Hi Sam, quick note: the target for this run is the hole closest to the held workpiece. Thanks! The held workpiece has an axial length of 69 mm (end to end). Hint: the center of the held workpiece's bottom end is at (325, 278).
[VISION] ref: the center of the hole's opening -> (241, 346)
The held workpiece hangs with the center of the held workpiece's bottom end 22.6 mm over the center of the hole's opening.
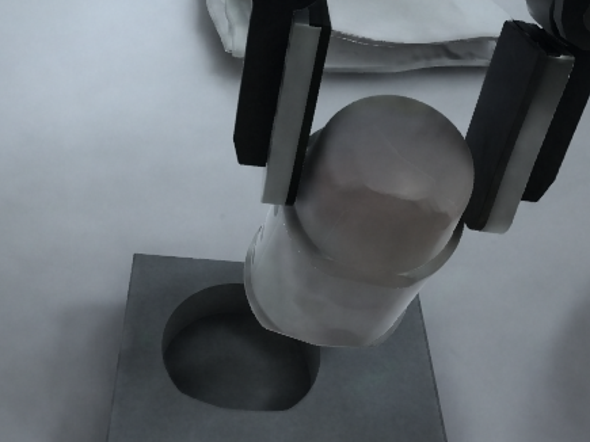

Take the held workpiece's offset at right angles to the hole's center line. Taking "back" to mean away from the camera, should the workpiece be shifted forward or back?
forward
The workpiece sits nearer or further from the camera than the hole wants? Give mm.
Further, 13.2 mm.
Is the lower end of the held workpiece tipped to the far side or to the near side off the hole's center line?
Far side
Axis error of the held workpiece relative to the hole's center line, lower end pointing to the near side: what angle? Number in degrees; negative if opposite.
-19.7
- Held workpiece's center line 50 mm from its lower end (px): (376, 202)
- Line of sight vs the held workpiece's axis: 22.1°
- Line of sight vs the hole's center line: 33.7°
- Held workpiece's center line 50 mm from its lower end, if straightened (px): (371, 135)
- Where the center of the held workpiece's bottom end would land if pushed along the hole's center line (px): (309, 326)
